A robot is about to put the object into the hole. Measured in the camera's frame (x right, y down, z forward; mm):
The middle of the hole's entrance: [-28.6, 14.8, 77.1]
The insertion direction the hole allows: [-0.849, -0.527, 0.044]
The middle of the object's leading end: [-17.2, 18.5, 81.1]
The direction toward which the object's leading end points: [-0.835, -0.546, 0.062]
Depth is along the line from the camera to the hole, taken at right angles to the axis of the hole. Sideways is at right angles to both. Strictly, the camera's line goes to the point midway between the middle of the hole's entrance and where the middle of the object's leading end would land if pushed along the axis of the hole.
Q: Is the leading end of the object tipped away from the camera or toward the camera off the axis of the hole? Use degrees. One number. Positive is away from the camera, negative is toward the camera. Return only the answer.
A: +1

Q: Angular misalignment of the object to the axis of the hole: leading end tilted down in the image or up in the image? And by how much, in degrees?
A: up, 2°

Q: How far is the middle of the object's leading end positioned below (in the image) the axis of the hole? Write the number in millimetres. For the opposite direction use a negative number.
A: -4

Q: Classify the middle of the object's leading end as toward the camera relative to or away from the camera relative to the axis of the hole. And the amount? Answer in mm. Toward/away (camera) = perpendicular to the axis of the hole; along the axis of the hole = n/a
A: away, 3 mm
